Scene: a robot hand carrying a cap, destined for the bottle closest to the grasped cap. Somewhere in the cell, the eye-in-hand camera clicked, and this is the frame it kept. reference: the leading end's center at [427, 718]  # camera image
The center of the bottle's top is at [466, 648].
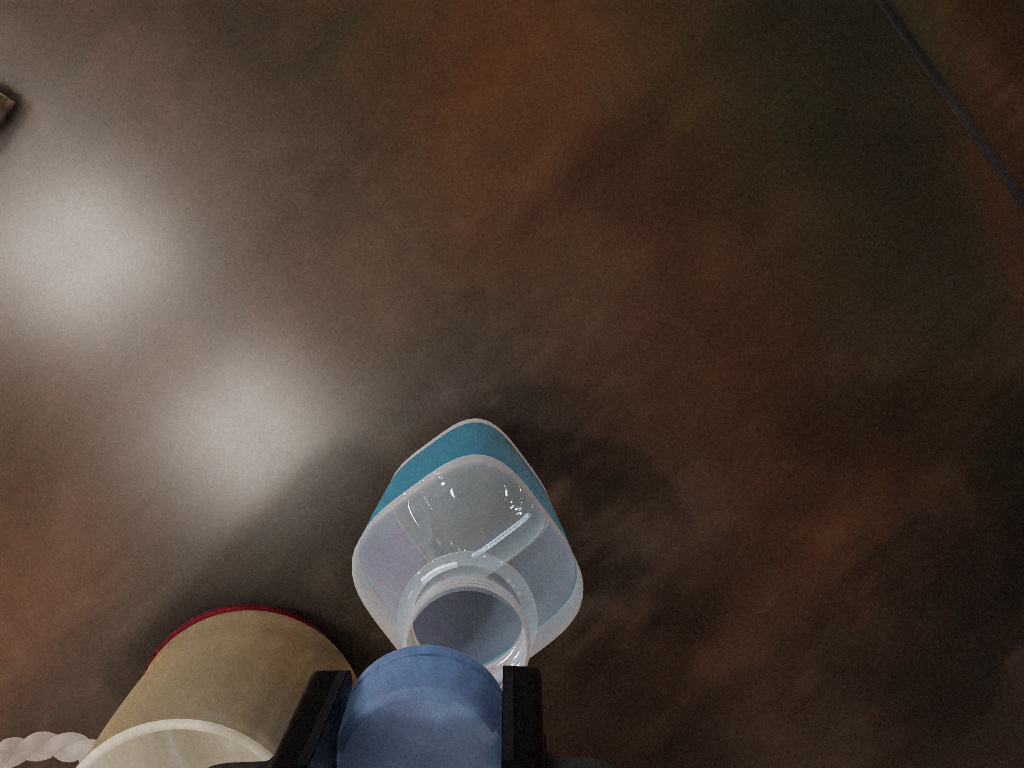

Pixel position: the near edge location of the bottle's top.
[471, 585]
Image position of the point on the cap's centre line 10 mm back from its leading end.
[422, 751]
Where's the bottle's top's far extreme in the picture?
[462, 710]
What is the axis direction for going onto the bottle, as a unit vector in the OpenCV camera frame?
[-0.04, -0.07, 1.00]
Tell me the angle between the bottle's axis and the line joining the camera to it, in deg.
22°
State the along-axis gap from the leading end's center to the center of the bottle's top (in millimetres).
17 mm
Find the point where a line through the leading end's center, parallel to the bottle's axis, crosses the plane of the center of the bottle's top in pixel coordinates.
[431, 679]
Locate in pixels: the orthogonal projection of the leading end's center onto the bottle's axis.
[466, 684]
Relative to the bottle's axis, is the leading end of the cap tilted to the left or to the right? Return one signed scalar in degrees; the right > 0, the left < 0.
+1
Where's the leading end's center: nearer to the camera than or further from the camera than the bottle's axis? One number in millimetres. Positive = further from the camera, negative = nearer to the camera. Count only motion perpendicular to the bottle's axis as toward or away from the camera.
+7
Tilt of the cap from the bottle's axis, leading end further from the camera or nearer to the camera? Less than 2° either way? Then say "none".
Nearer
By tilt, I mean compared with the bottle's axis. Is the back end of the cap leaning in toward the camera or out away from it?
away
